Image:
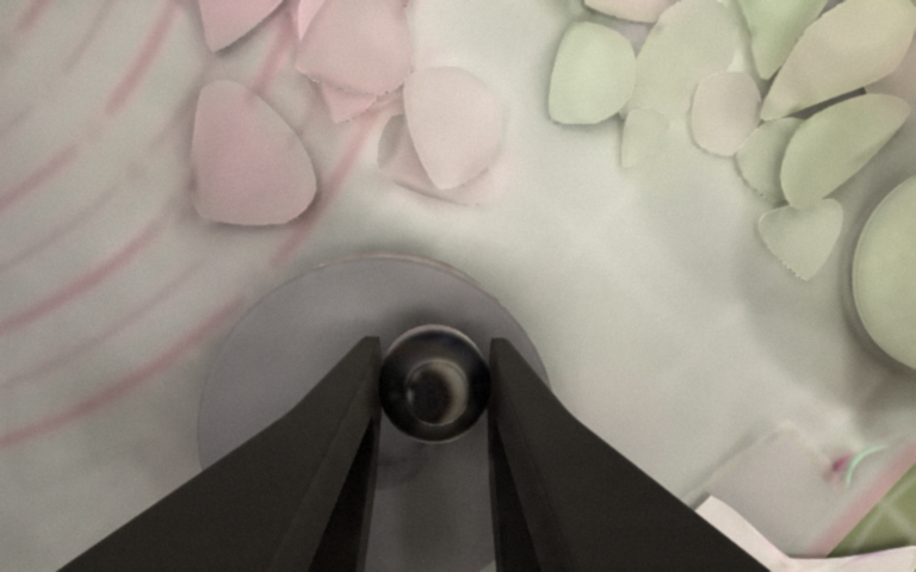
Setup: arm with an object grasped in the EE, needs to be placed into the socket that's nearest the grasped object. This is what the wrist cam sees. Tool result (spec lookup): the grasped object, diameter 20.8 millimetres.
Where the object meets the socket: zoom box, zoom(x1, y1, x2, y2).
zoom(280, 160, 670, 550)
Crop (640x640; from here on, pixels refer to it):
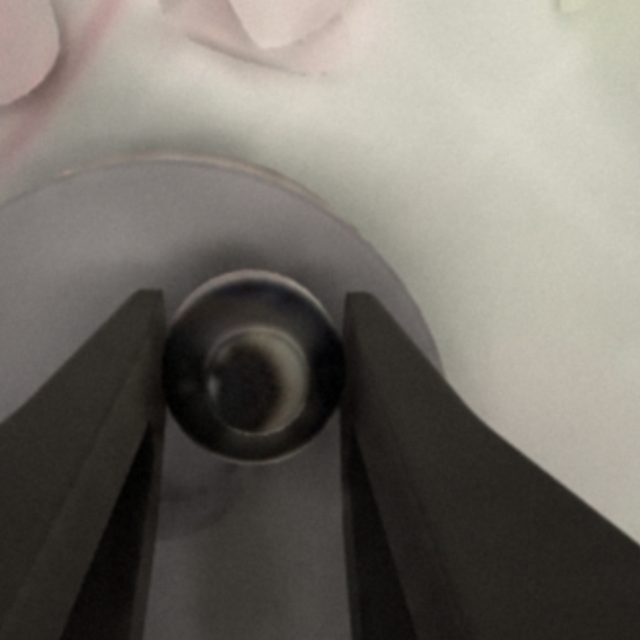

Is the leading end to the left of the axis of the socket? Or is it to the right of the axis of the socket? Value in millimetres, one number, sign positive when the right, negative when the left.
9.8

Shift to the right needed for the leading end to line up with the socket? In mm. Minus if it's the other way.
-9.8

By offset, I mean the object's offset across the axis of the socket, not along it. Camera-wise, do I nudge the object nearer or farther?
farther

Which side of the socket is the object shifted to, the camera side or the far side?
The camera side, 14.1 mm.

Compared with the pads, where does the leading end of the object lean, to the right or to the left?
Left

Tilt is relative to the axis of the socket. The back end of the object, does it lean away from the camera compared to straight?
No
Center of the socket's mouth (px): [162, 452]
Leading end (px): [251, 357]
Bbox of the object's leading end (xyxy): [163, 270, 337, 444]
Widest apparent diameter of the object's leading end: 175 px
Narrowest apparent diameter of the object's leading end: 172 px
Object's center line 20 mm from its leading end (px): [254, 371]
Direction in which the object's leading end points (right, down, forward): [-0.06, 0.07, 1.00]
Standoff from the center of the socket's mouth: 4.2 mm
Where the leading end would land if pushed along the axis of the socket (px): [250, 348]
